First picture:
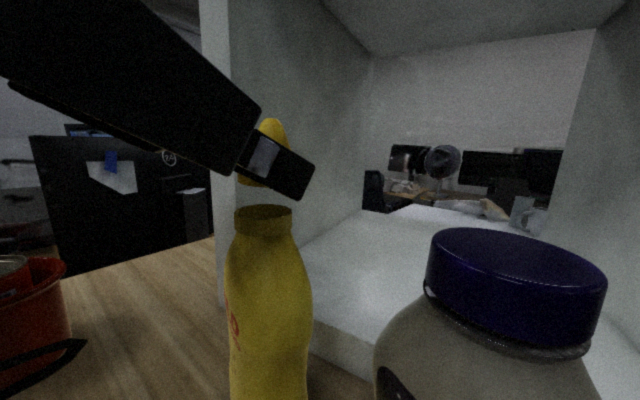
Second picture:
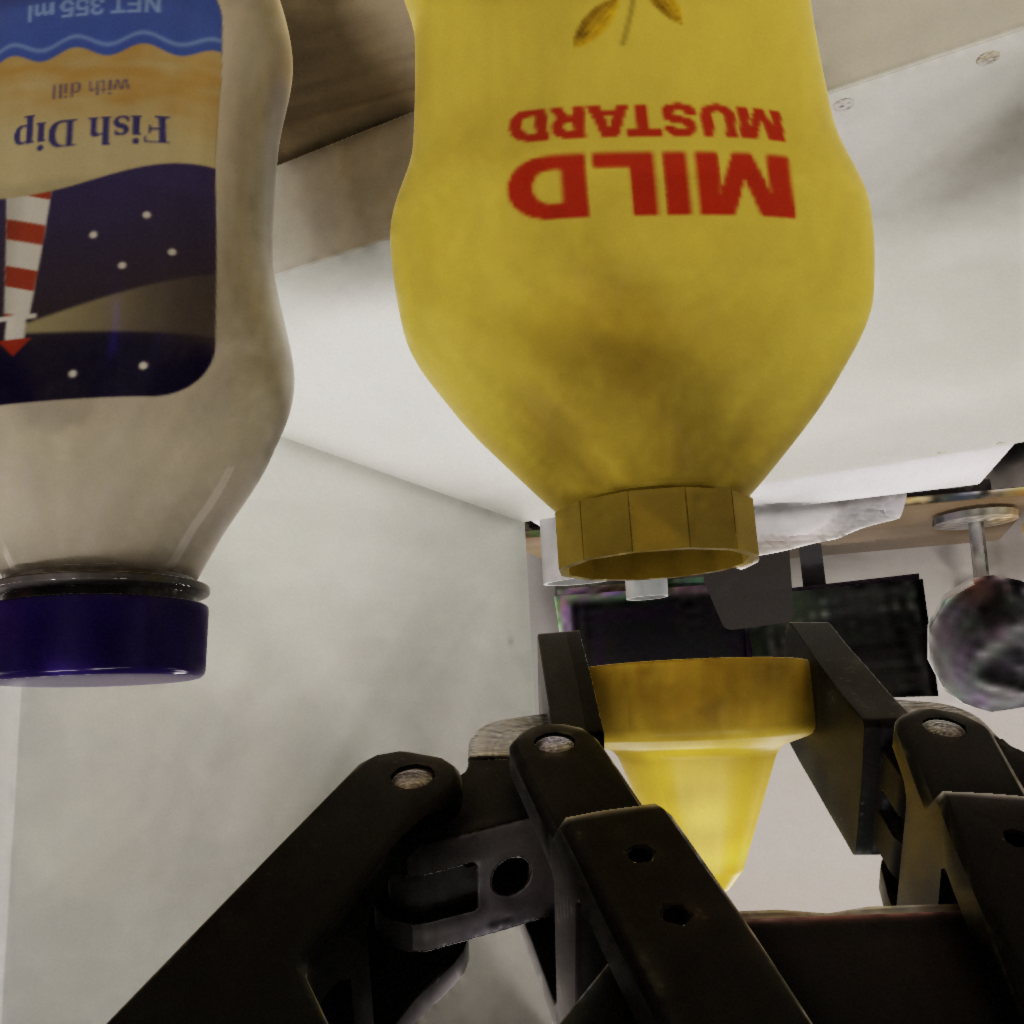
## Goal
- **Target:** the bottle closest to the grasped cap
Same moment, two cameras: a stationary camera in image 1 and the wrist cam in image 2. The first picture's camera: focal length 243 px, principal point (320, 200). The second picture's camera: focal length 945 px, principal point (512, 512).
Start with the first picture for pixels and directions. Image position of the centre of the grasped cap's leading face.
(271, 181)
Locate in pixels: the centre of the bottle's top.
(263, 210)
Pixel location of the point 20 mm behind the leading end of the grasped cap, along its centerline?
(271, 146)
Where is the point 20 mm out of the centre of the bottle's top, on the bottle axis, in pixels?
(263, 176)
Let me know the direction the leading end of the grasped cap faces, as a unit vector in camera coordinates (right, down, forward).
[-0.05, 0.97, 0.25]
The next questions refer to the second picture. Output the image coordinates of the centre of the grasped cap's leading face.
(689, 665)
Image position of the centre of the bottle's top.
(656, 566)
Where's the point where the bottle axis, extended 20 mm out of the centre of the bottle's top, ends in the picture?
(667, 690)
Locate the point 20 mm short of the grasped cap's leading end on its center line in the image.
(699, 790)
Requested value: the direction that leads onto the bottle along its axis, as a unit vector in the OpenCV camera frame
[-0.05, -0.97, 0.22]
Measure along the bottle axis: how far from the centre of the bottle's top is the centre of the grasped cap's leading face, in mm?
16 mm
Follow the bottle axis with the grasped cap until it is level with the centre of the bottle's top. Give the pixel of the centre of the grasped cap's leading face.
(680, 571)
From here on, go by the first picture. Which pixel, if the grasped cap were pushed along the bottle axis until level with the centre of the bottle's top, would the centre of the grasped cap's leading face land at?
(272, 207)
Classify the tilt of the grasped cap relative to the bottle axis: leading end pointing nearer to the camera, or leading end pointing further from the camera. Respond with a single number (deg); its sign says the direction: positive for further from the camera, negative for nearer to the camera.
1.2
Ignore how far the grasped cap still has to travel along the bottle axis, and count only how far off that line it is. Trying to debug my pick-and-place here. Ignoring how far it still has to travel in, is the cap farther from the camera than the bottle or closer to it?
Farther
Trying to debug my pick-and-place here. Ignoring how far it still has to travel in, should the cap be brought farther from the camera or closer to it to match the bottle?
Closer
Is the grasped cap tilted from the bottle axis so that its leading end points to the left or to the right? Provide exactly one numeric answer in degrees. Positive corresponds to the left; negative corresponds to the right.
0.2
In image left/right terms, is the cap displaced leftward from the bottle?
No
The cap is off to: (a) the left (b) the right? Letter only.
b
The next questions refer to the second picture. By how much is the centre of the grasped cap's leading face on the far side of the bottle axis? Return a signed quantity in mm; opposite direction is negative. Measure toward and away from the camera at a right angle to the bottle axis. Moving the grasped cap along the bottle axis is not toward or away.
8
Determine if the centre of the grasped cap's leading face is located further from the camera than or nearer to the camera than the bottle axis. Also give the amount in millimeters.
8 mm further
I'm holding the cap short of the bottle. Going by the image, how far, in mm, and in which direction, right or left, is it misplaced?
4 mm, right
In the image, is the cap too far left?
No
